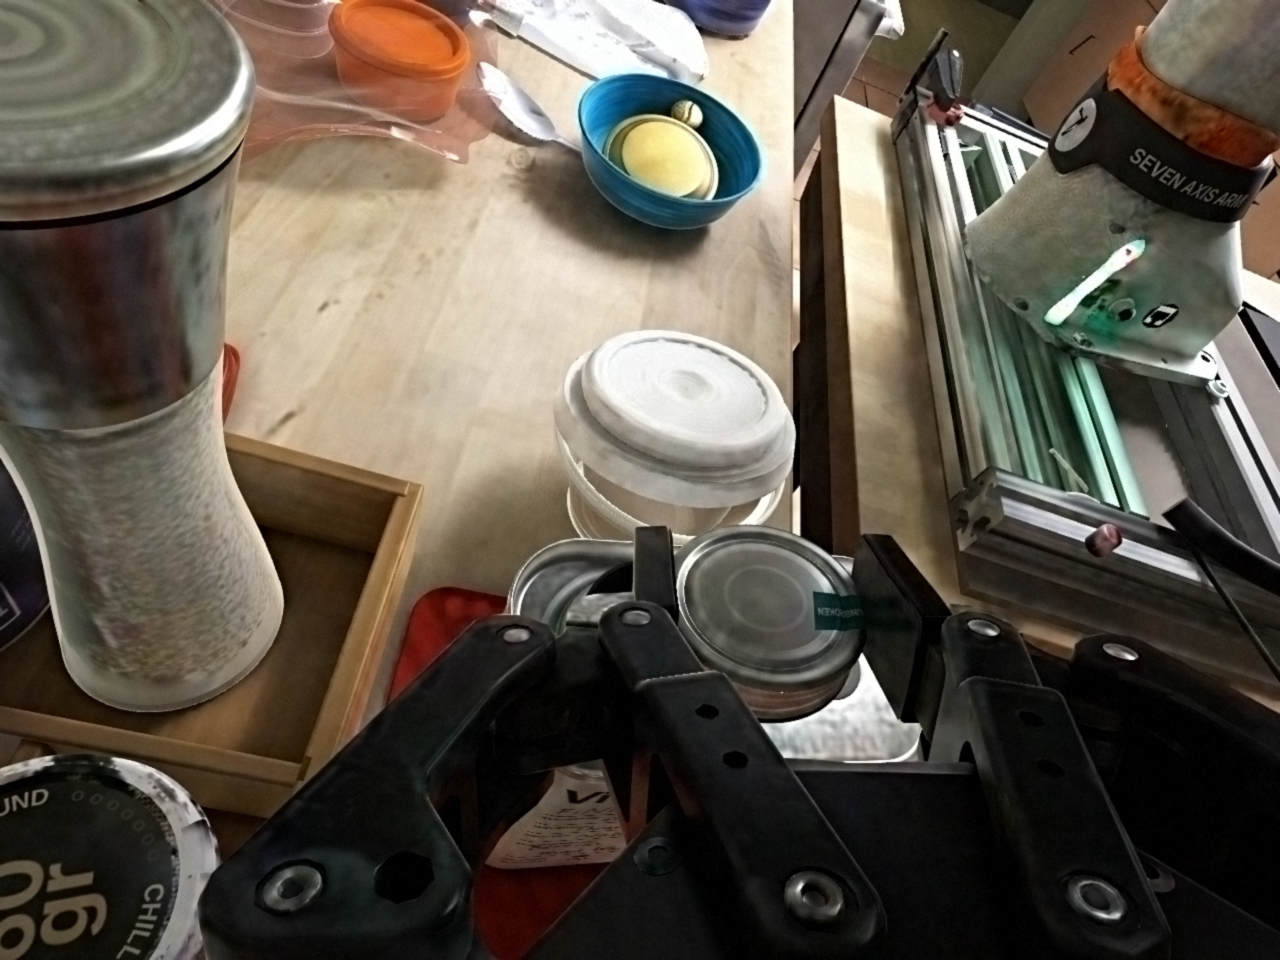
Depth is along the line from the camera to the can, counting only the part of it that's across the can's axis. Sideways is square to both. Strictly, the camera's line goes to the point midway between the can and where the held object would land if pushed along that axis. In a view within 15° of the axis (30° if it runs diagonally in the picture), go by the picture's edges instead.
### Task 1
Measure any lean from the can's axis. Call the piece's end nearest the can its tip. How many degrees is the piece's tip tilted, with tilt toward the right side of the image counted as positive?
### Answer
16°
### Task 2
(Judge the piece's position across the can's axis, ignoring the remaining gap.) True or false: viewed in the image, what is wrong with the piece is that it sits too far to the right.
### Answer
True
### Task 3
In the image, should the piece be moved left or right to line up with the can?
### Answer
Left
